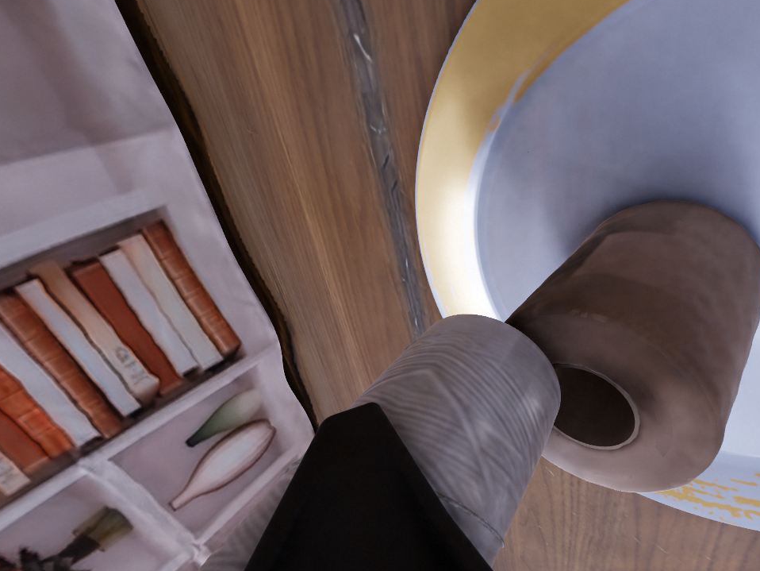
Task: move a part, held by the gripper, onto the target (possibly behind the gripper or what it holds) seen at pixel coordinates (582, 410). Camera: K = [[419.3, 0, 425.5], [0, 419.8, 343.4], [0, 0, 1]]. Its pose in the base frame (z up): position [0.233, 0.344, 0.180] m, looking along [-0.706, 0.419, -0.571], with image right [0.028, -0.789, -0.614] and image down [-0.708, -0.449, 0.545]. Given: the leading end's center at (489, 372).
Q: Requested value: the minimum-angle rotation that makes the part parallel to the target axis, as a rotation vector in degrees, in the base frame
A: [-7, -2, 0]
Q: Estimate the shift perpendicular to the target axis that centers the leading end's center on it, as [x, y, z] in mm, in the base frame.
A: [-1.7, -29.9, 0.0]
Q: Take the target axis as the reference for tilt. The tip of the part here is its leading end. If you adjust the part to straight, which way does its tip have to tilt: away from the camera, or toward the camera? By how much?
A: Toward the camera, 3.2 degrees
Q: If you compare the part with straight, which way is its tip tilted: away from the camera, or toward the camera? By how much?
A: Away from the camera, 3.2 degrees
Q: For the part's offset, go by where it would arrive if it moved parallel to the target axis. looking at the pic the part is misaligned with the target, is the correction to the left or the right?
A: to the right
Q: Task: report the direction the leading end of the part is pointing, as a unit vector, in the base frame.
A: [-0.03, 0.12, -0.99]
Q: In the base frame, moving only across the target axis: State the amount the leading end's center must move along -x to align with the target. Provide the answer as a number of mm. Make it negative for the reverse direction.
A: 1.7
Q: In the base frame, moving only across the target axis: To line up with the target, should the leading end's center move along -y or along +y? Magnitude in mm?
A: 29.9 mm -y
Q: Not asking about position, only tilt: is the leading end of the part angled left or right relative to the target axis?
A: Left
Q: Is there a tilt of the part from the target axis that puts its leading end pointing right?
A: No
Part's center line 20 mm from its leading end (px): (461, 414)
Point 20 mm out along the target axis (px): (553, 455)
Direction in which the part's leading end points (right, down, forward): [0.52, -0.57, 0.64]
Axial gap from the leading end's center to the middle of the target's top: 6.5 mm
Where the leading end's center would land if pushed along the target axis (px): (499, 361)
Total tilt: 7.0°
